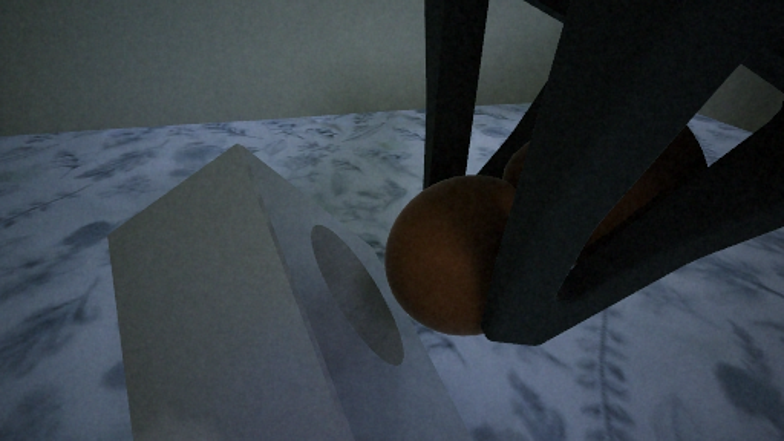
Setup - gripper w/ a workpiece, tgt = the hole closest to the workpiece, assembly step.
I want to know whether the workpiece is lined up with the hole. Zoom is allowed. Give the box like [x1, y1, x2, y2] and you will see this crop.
[260, 141, 560, 441]
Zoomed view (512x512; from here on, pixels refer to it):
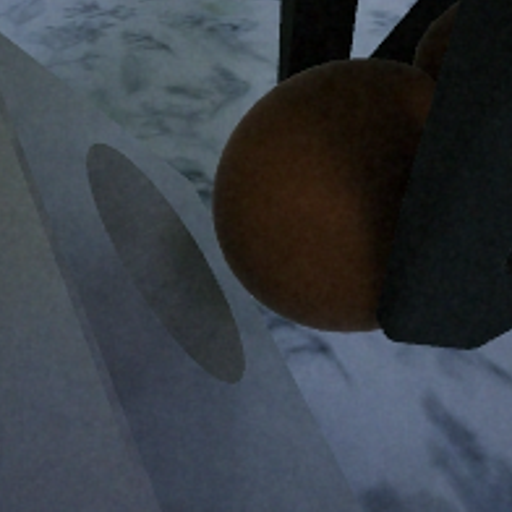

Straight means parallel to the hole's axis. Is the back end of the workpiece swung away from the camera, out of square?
Yes

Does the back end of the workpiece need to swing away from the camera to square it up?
No

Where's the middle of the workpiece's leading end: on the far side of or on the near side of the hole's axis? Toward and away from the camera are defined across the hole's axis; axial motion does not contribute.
Far side

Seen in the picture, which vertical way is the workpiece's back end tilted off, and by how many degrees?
Down, 3°
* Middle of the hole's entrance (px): (170, 257)
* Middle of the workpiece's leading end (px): (228, 263)
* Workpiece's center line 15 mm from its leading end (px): (323, 209)
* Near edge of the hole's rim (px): (130, 276)
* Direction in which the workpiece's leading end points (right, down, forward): [-0.86, 0.50, 0.08]

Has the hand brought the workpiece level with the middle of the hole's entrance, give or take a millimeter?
No
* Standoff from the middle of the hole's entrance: 5.6 mm
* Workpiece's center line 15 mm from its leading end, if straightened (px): (321, 205)
